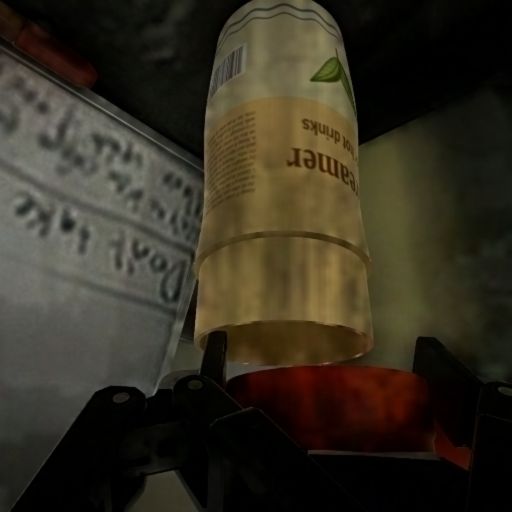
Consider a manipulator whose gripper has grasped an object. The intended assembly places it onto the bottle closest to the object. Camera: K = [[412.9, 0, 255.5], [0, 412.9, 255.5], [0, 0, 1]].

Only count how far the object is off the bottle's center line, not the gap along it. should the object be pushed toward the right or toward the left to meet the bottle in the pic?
toward the left
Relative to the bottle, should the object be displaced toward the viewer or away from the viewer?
Toward the viewer
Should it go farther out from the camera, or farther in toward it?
Farther in toward the camera, 5 mm.
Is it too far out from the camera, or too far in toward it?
Too far out from the camera, 5 mm.
